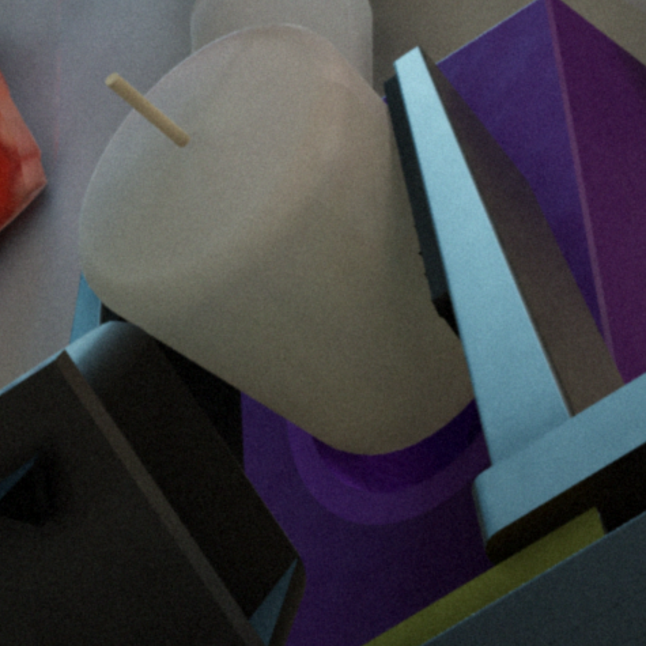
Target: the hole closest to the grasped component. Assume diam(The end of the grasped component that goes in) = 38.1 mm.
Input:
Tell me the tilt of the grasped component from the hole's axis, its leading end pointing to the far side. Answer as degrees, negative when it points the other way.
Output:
1
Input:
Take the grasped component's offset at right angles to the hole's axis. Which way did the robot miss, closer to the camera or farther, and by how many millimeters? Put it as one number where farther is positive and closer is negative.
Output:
-6.3 mm
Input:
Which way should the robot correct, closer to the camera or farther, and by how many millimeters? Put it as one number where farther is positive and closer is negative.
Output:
+6.3 mm
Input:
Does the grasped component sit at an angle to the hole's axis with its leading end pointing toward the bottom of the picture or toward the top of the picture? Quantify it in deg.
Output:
down, 9 degrees
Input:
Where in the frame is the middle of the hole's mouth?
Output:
[410, 345]
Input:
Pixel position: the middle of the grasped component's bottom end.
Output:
[411, 333]
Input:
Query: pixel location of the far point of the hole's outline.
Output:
[331, 301]
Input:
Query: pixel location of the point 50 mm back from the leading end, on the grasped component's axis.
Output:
[151, 114]
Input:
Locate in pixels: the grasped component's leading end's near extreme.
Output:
[497, 379]
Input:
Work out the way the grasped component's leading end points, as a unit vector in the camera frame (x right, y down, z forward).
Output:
[0.58, 0.61, 0.54]
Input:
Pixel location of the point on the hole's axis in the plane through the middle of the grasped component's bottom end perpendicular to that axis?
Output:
[379, 327]
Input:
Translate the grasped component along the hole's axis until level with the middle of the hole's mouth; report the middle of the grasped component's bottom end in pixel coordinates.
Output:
[443, 350]
